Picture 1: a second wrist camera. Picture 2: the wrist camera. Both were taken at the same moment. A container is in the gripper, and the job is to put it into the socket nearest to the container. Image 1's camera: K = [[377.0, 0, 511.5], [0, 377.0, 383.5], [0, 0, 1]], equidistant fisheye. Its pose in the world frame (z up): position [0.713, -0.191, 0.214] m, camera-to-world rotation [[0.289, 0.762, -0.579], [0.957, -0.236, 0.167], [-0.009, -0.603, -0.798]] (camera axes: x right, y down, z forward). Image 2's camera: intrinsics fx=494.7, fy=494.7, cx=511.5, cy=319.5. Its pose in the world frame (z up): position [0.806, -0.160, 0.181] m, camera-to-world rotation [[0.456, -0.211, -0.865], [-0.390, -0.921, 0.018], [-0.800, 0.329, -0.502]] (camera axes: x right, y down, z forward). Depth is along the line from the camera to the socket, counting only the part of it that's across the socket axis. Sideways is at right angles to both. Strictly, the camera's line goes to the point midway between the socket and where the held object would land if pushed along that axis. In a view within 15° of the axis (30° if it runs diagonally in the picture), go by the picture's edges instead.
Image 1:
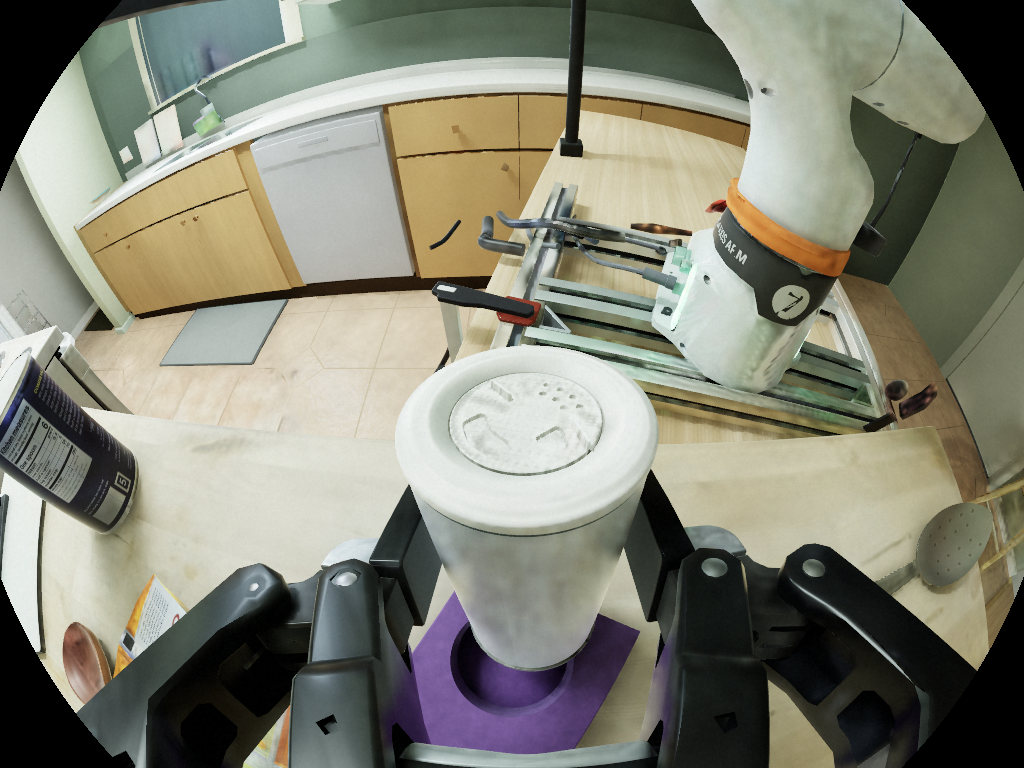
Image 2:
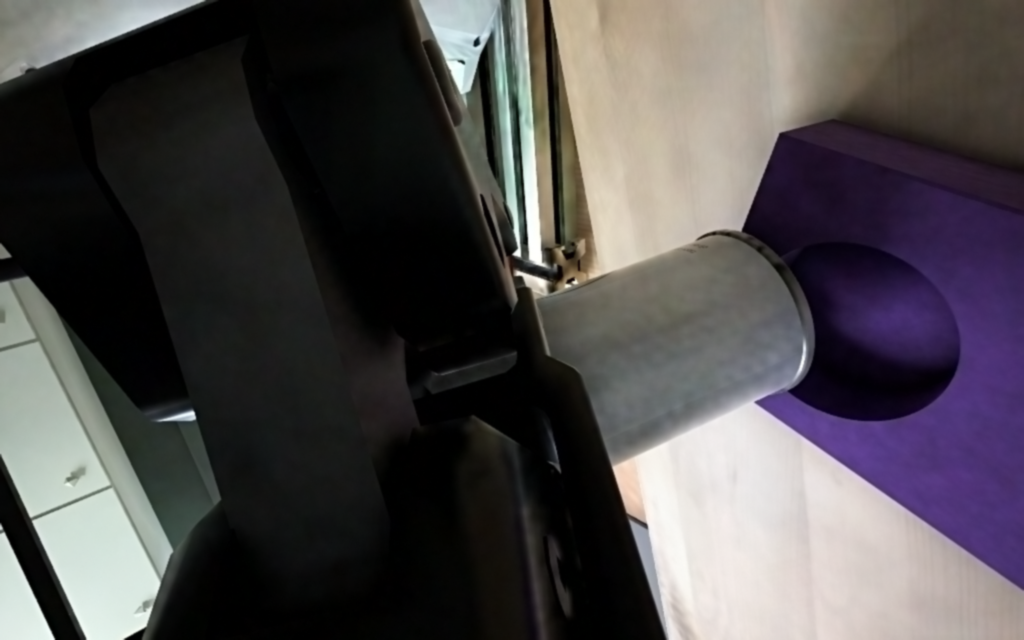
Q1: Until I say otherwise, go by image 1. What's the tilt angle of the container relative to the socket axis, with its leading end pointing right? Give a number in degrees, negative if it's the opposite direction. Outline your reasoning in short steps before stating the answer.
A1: Leading end at x=532, y=613
50 mm back along its center line: x=531, y=560
If it were straight, that would be at x=540, y=606
The difference has a component of 7.6 px left
At about 3.41 px/mm, that's 7.6 / 3.41 = 2.2 mm
Its tail end leans asin(2.2 / 50) = 3° that way, so its leading end points right
Answer: 3
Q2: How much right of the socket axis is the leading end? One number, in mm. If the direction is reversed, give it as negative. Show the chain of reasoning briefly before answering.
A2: Leading end at x=532, y=613, socket at x=511, y=661
Gap along the axis ≈ 9.4 mm
Pushed straight in, it lands at x=531, y=614
Its miss has a component of 20.2 px right
Scale that way ≈ 2.35 px/mm
Offset = 20.2 / 2.35 = 8.6 mm
Answer: 8.6
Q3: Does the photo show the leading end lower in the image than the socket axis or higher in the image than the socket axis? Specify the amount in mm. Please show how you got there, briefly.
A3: Leading end at x=532, y=613, socket at x=511, y=661
Gap along the axis ≈ 9.4 mm
Pushed straight in, it lands at x=531, y=614
Its miss has a component of 47.5 px up in the image
Scale that way ≈ 2.18 px/mm
Offset = 47.5 / 2.18 = 21.8 mm
Answer: 21.8 mm higher
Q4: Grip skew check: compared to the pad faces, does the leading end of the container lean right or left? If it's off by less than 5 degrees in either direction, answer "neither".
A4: neither
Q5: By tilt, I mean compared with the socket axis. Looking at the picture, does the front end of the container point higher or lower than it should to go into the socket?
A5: lower
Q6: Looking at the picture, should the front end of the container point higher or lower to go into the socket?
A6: higher
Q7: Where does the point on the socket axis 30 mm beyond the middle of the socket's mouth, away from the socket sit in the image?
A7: x=511, y=668
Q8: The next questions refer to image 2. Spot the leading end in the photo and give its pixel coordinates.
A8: x=740, y=311
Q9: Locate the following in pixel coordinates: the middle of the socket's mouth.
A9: x=837, y=334
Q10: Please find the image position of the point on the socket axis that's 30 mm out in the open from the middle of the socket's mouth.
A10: x=780, y=376
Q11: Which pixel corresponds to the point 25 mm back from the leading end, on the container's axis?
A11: x=670, y=340
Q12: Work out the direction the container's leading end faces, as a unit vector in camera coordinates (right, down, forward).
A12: [0.91, -0.34, 0.22]
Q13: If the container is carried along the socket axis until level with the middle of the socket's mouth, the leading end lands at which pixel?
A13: x=757, y=302
